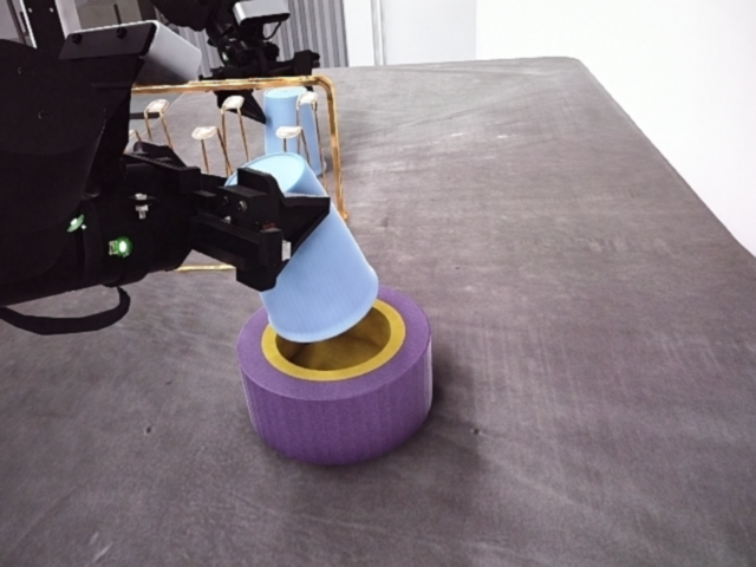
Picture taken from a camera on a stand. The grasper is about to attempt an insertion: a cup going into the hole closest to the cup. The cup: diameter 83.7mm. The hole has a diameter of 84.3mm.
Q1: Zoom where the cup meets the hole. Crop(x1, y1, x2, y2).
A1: crop(180, 170, 430, 420)
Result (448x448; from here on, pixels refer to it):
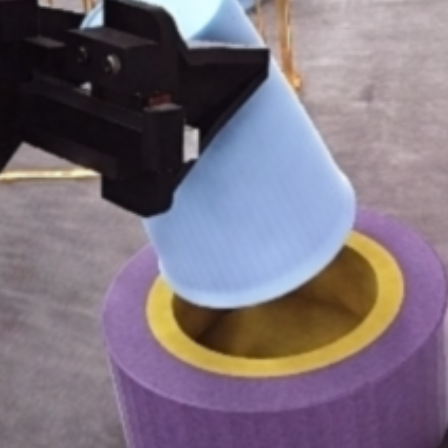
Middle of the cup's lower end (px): (256, 228)
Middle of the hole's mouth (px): (275, 291)
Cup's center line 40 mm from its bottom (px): (221, 157)
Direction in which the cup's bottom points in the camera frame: [0.28, 0.70, 0.66]
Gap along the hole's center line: 25 mm
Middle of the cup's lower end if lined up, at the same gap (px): (269, 240)
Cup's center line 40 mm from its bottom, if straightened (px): (245, 142)
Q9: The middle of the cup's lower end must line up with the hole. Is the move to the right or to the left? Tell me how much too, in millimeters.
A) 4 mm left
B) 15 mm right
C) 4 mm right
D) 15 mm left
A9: C
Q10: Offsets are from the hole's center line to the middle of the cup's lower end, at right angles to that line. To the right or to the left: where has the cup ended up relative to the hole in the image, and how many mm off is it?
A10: To the left, 4 mm
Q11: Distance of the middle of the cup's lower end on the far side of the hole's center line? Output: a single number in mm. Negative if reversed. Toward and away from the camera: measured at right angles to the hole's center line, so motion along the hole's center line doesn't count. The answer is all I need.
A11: 10
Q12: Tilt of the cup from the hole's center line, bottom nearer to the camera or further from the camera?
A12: Further
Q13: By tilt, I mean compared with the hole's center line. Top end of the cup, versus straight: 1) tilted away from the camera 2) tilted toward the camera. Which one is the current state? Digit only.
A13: 2
